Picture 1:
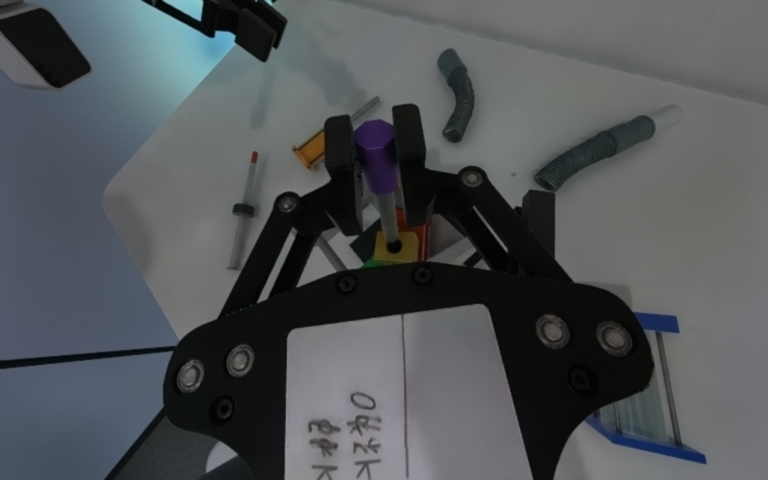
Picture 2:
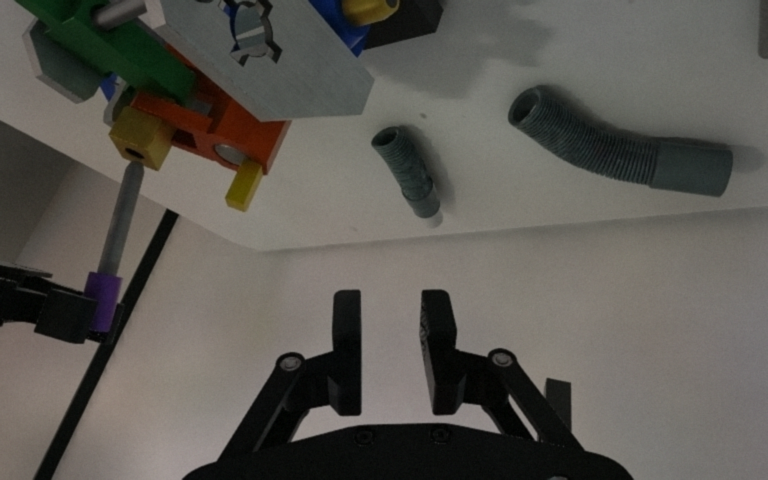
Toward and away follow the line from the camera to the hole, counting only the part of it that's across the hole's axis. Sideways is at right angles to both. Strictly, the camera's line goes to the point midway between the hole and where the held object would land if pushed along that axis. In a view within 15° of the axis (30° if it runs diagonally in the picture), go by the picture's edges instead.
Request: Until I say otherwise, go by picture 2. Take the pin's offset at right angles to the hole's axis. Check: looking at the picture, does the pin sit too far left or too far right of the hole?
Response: Too far right
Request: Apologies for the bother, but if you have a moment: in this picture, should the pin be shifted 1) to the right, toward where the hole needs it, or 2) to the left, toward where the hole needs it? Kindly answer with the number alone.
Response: 2
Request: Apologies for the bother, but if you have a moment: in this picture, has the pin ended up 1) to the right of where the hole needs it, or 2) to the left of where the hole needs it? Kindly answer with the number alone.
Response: 1
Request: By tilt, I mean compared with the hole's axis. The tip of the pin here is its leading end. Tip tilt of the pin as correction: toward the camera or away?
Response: As correction, the tip should be tilted 5° away from the camera.
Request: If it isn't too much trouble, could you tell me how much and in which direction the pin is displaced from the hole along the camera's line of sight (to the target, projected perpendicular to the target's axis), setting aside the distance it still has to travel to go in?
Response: 2 mm toward the camera
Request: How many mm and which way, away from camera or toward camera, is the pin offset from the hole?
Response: 2 mm toward the camera.
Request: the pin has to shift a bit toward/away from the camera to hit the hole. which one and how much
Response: away, 2 mm
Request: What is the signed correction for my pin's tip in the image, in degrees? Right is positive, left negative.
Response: 11°
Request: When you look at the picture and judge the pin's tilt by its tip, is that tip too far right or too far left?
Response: The tip is too far left.
